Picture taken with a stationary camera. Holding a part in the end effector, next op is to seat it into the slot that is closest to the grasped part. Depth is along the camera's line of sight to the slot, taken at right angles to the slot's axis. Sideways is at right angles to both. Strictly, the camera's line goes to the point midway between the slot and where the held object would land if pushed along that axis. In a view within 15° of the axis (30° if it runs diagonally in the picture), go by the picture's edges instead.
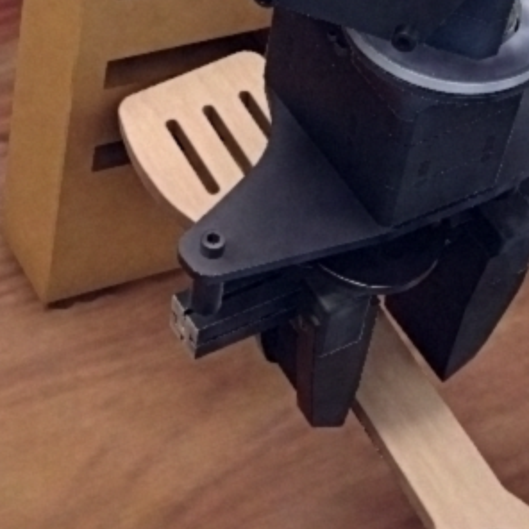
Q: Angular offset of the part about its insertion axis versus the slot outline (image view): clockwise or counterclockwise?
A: counterclockwise

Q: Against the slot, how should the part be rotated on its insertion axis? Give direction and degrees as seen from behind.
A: Clockwise 13°

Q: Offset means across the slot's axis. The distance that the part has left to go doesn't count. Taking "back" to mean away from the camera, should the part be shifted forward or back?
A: forward

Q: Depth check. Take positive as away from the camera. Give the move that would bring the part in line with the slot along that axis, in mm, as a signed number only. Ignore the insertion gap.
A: -4.7

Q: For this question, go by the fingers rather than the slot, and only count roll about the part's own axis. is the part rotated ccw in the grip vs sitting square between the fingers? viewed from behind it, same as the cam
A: yes

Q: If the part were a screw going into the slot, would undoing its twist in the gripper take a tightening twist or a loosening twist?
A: It would take a tightening twist of 7 degrees.

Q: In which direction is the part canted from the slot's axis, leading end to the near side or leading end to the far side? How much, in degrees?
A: 7° to the near side

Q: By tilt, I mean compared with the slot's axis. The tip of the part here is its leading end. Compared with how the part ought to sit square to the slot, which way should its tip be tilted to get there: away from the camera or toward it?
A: Away from the camera

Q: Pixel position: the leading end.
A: (182, 81)

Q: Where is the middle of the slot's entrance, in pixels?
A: (188, 57)

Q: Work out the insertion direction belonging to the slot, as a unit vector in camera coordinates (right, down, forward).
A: [-0.44, -0.66, 0.61]

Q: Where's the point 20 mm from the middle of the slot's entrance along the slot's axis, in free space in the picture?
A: (225, 108)

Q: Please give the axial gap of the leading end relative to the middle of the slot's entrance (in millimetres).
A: 1.1

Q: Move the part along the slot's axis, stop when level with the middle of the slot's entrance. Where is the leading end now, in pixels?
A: (180, 78)
